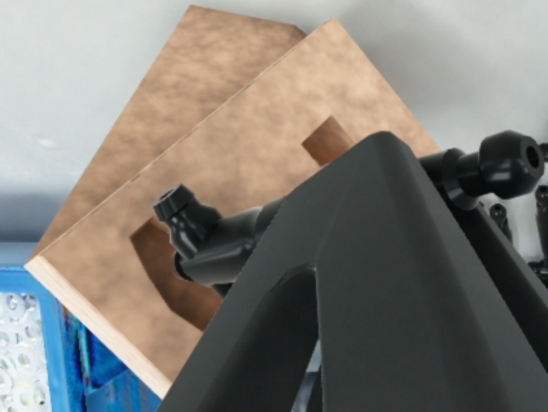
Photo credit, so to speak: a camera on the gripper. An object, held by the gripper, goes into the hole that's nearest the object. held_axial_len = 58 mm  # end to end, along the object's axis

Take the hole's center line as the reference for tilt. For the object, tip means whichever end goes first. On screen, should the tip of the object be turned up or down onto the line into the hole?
up

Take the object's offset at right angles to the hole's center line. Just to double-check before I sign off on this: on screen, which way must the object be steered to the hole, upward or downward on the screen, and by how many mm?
Downward, 3 mm

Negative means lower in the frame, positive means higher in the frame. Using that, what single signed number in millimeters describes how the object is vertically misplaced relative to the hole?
+3 mm

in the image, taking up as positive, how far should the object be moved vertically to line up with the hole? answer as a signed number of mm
-3 mm

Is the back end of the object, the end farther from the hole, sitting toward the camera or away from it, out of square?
Away from it

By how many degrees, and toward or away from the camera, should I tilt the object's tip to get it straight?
14 degrees, away from the camera.

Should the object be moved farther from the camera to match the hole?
Yes

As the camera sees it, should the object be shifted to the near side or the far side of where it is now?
the far side
